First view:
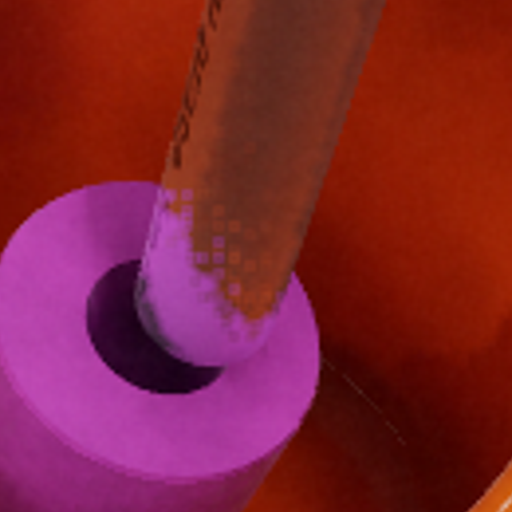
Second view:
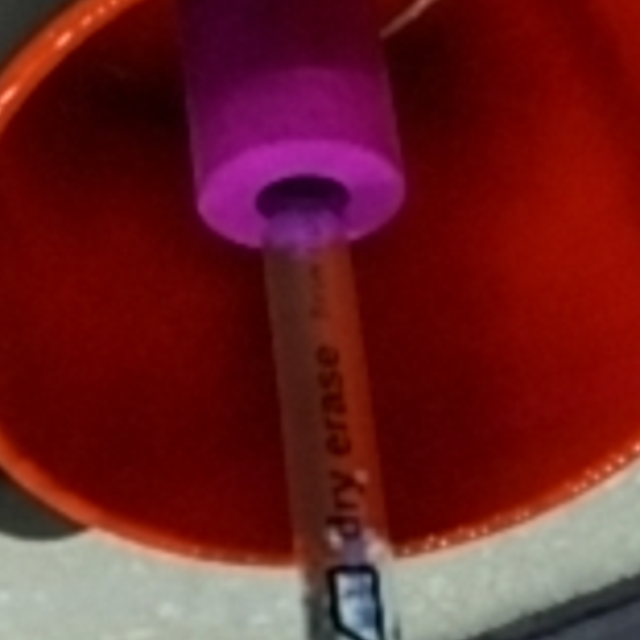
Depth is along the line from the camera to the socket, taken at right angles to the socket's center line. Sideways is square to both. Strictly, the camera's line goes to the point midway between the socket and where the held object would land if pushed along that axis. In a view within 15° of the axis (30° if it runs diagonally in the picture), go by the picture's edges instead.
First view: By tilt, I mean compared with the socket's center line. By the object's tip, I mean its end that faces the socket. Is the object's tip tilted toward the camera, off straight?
No.

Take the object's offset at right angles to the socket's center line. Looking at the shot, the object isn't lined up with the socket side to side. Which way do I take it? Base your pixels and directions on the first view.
Left

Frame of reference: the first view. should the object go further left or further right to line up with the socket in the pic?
further left

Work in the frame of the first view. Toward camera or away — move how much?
1.5 mm toward the camera.

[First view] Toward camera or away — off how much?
1.5 mm away from the camera.

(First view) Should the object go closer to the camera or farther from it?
Closer

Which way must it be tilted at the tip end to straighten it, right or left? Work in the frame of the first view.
left
